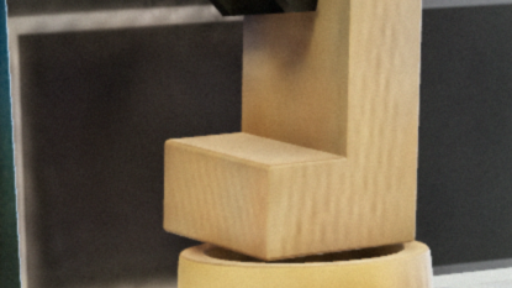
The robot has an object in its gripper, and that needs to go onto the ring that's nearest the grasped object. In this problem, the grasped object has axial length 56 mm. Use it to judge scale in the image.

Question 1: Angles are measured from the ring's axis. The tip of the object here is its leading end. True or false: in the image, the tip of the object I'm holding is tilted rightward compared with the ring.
False
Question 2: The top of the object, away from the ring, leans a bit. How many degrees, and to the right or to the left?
3° to the right
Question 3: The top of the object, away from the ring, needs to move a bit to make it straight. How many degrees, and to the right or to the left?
3° to the left
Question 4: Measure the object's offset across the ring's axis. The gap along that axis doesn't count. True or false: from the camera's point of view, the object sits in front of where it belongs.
False
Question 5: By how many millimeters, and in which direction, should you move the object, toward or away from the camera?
2.5 mm toward the camera
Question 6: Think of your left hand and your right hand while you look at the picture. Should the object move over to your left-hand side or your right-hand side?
It should move over to the right-hand side.
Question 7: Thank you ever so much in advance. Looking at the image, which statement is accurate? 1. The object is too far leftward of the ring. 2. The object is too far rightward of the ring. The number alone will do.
1
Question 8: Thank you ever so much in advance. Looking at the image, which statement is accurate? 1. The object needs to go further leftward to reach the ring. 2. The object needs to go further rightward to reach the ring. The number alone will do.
2
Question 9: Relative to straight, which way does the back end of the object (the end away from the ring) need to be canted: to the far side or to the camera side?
Far side
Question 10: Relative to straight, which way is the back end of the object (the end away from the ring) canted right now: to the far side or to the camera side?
Camera side
